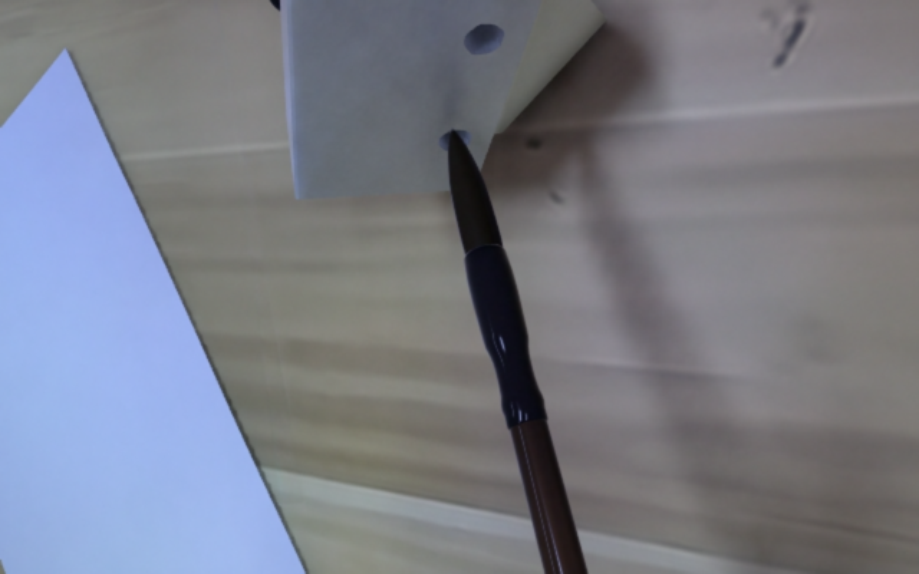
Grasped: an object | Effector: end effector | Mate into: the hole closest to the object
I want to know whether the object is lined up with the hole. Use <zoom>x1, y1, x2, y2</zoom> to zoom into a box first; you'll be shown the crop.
<zoom>370, 60, 580, 270</zoom>
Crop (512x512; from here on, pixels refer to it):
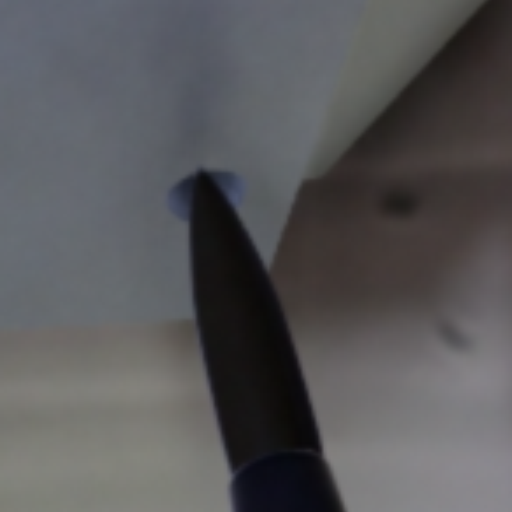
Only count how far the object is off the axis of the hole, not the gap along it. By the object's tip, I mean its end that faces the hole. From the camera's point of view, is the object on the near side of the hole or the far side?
The near side.
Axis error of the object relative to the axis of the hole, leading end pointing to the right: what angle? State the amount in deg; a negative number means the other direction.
-1
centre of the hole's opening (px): [206, 196]
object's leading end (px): [199, 168]
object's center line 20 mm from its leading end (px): [242, 335]
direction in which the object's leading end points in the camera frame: [-0.21, -0.88, 0.42]
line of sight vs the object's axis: 52°
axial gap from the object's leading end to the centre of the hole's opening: 1.4 mm
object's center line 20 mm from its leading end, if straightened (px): [239, 337]
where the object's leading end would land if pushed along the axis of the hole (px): [196, 156]
